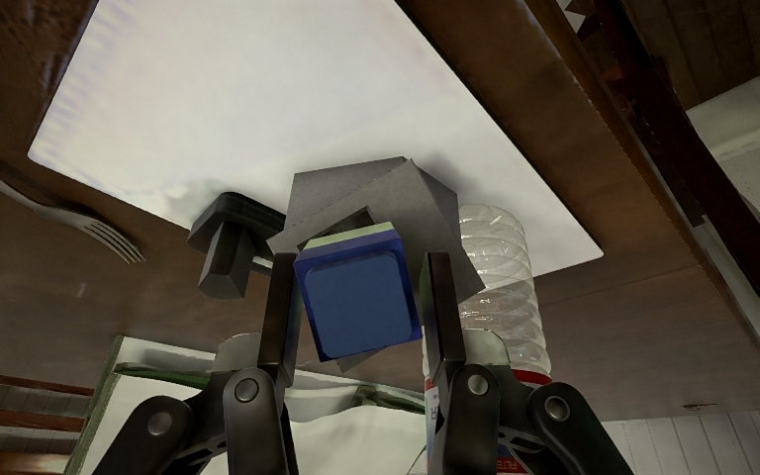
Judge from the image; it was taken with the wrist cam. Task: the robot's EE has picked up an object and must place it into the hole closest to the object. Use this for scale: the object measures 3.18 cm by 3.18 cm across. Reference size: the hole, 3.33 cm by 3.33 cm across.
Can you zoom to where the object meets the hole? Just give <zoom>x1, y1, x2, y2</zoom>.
<zoom>230, 150, 470, 390</zoom>
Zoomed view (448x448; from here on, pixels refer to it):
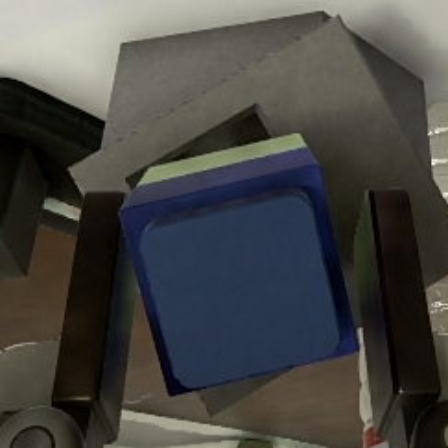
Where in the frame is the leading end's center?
(241, 223)
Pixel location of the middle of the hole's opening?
(229, 206)
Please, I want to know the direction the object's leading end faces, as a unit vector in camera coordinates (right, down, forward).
[-0.05, -0.17, 0.98]
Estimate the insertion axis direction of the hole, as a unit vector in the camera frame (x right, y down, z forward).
[-0.05, 0.02, 1.00]
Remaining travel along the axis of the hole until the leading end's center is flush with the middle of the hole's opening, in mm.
Can't tell exactly from nearly end-on: about 1 to 18 mm. A side view would help.
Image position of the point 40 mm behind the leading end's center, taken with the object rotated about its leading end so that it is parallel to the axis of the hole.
(241, 239)
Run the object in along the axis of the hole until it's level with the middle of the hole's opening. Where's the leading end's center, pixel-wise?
(241, 221)
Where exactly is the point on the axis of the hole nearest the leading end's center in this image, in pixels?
(229, 207)
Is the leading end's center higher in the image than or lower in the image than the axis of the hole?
Lower
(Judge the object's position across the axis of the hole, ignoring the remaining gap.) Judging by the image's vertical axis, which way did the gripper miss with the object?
Down
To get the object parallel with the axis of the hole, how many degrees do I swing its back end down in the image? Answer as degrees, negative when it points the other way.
-11
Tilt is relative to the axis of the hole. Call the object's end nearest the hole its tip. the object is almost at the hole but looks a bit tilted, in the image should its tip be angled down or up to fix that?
its tip should be angled down.
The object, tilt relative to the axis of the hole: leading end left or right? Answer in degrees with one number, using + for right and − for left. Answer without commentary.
0
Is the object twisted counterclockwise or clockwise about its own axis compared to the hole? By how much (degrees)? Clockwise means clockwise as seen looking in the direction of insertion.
Clockwise, 17°
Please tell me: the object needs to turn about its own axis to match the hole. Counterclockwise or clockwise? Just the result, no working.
Counterclockwise
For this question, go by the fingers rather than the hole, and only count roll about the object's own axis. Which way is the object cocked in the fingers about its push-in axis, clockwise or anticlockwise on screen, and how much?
anticlockwise, 13°
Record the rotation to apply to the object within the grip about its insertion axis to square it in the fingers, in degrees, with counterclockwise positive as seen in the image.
-13°
